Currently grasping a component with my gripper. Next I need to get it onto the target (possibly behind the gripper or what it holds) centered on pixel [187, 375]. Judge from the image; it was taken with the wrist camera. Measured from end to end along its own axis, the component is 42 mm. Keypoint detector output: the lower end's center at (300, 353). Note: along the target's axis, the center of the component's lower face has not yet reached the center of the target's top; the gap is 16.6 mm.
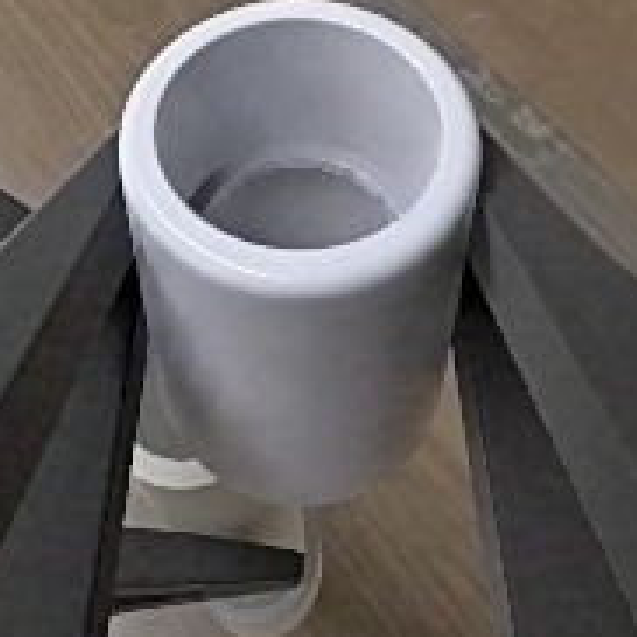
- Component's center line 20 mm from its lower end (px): (299, 256)
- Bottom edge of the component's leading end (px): (303, 510)
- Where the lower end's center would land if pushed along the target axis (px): (303, 390)

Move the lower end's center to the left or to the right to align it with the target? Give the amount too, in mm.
15.2 mm left

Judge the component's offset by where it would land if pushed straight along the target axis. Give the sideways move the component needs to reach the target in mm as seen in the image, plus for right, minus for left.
-15.2 mm

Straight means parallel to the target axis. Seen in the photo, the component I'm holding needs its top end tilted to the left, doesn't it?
Yes

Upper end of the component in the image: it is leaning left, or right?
right

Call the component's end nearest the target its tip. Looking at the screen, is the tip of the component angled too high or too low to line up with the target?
Too low

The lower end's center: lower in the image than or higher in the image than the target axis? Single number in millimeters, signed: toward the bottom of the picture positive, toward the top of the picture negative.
2.0

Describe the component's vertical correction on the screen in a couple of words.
Move it up
